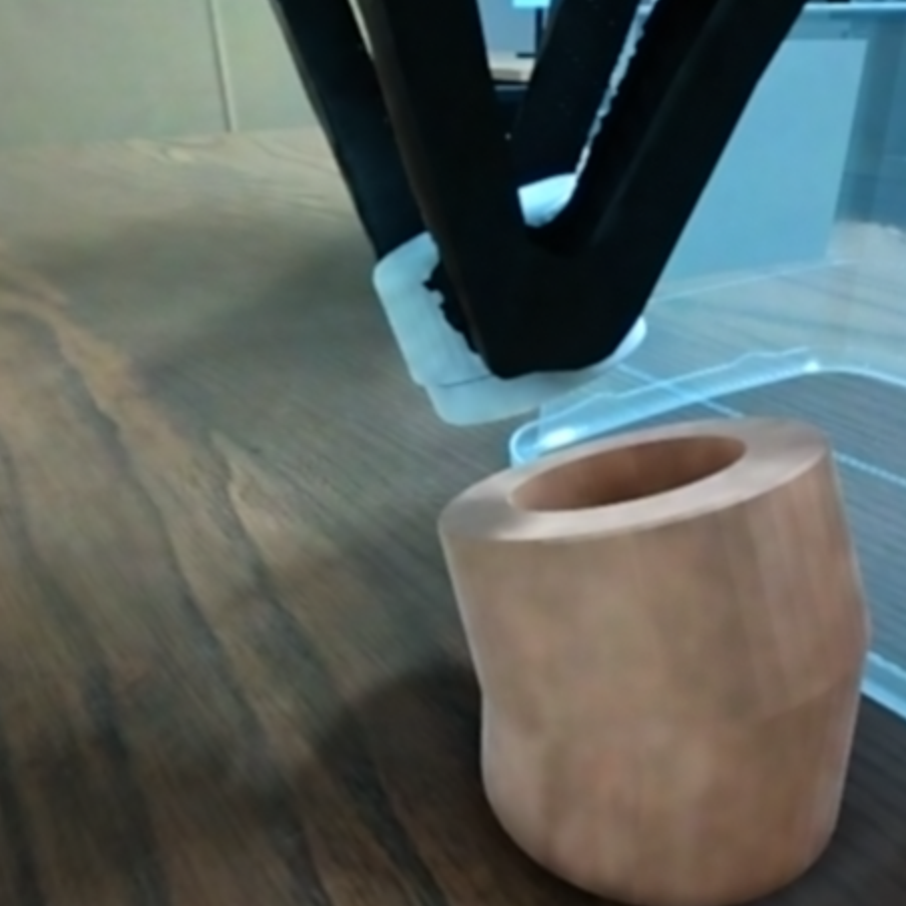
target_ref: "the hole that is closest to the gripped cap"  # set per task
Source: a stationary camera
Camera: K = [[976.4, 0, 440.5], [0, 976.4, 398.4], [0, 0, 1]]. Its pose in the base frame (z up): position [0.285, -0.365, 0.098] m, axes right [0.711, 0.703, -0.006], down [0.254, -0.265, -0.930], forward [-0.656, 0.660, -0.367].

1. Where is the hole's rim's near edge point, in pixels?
[635, 500]
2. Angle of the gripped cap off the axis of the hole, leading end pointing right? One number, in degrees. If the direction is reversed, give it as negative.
9
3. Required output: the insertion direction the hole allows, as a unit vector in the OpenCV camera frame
[0.26, 0.96, 0.11]
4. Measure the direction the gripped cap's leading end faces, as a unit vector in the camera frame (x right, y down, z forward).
[0.41, 0.87, 0.26]
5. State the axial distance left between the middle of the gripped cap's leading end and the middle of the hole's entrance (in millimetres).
15.5 mm
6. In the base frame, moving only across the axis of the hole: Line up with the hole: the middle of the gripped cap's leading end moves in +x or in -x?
+x
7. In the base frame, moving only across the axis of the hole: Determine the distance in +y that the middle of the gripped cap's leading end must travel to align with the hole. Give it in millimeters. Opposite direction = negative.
4.9
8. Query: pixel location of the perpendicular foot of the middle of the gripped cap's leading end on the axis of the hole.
[596, 356]
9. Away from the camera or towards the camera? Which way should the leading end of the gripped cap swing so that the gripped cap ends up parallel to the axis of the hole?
towards
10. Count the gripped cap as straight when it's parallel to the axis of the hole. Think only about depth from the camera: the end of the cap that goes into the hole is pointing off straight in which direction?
Away from the camera
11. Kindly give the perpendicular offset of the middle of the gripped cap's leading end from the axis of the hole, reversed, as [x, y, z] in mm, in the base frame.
[5.2, 4.9, 1.9]
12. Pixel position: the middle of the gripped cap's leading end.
[540, 370]
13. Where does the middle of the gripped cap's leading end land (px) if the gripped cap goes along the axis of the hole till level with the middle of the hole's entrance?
[569, 484]
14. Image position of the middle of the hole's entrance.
[624, 471]
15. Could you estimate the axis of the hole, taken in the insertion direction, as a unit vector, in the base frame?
[0.35, 0.00, -0.94]
